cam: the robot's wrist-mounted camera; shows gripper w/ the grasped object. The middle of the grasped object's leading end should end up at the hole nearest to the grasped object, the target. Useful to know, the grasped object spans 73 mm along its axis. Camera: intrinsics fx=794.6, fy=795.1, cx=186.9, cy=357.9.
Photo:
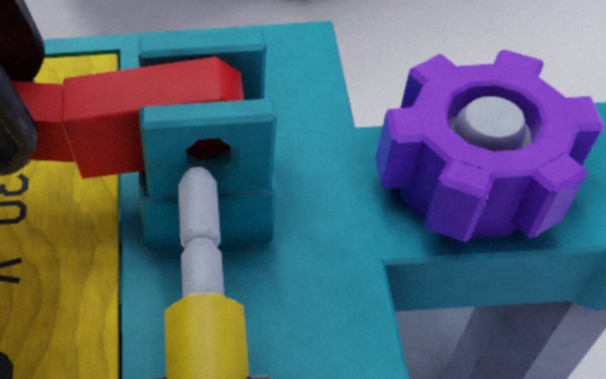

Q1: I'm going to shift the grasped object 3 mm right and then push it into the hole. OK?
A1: No. Tilt the grasped object's back end 3° toward the camera, pivoting on its leading end. Then make that move, and slide it straight in.

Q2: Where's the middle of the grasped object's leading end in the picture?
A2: (196, 174)

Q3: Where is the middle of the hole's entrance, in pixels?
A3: (209, 159)

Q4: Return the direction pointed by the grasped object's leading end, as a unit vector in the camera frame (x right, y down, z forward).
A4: [-0.04, -0.89, 0.45]

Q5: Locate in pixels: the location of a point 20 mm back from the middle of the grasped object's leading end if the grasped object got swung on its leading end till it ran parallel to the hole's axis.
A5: (200, 249)

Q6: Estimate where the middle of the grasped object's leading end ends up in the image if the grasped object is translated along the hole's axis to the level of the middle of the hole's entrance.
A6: (196, 161)
